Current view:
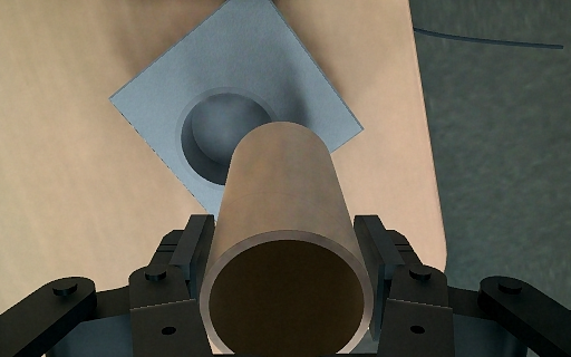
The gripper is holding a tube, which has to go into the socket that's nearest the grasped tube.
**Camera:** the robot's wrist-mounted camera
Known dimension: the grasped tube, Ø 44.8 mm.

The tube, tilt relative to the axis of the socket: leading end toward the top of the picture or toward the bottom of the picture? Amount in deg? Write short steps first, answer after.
Leading end at (281, 171)
50 mm back along its center line: (283, 222)
If it were straight, that would be at (283, 214)
The difference has a component of 8.4 px toward the bottom of the picture
At about 2.68 px/mm, that's 8.4 / 2.68 = 3.1 mm
Its tail end leans asin(3.1 / 50) = 4° that way, so its leading end points toward the top of the picture
Final answer: up, 4°

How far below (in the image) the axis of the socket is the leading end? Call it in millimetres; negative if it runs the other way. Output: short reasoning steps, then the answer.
Leading end at (281, 171), socket at (229, 140)
Gap along the axis ≈ 28.8 mm
Pushed straight in, it lands at (280, 153)
Its miss has a component of 12.9 px toward the bottom of the picture
Scale that way ≈ 1.98 px/mm
Offset = 12.9 / 1.98 = 6.5 mm
Final answer: 6.5

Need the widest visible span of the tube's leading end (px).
102 px

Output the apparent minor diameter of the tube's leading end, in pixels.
95 px

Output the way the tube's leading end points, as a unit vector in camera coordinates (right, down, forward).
[-0.02, -0.37, 0.93]
